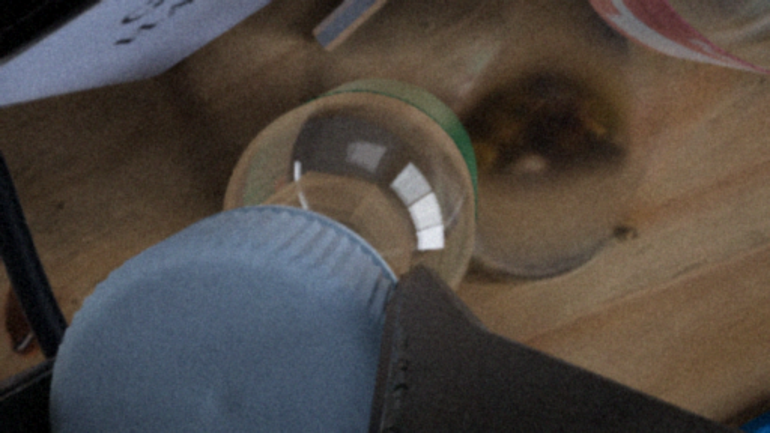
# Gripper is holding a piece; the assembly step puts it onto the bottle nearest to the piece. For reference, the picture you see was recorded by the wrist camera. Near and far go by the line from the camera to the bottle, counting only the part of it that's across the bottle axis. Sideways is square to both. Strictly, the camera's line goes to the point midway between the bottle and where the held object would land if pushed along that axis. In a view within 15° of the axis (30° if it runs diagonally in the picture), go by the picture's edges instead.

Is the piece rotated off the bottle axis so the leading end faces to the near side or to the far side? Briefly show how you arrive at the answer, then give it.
Leading end at (272, 346)
20 mm back along its center line: (229, 408)
If it were straight, that would be at (222, 428)
The difference has a component of 20.6 px to the near side
At about 10.23 px/mm, that's 20.6 / 10.23 = 2.0 mm
Its tail end leans asin(2.0 / 20) = 6° that way, so its leading end points to the far side
Final answer: Far side
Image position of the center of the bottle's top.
(302, 295)
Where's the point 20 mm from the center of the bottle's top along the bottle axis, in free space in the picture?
(267, 352)
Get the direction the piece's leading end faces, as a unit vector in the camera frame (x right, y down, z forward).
[0.06, -0.12, 0.99]
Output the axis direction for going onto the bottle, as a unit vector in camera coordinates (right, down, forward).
[0.10, -0.22, 0.97]
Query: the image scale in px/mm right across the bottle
7.7
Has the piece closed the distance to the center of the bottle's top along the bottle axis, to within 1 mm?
No
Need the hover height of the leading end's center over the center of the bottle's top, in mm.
18.0
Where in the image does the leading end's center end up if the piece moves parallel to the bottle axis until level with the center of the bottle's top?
(302, 296)
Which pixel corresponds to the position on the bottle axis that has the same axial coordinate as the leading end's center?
(271, 346)
